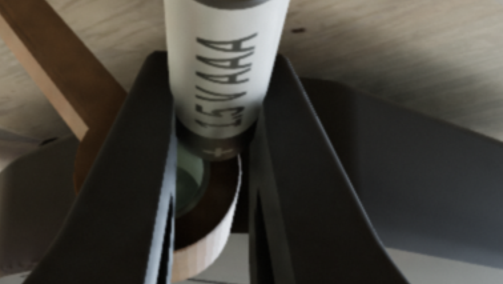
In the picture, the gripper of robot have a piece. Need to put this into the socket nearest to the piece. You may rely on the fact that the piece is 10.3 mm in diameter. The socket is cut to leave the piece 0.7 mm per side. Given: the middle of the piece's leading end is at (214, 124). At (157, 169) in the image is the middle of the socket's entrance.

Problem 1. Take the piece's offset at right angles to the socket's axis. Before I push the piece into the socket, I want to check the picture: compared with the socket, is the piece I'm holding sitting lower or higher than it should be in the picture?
higher
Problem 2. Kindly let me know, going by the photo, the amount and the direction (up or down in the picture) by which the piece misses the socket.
Up, 4.1 mm
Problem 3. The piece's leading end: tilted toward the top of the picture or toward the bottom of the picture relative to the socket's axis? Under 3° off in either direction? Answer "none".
none
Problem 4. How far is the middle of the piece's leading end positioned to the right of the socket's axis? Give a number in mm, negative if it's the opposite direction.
+7.1
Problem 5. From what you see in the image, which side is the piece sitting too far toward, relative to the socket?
The right
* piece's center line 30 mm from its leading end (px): (224, 20)
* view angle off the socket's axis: 14.0°
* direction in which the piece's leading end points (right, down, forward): [-0.03, 0.38, 0.92]
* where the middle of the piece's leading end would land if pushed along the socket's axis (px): (213, 138)
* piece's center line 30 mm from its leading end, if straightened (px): (222, 24)
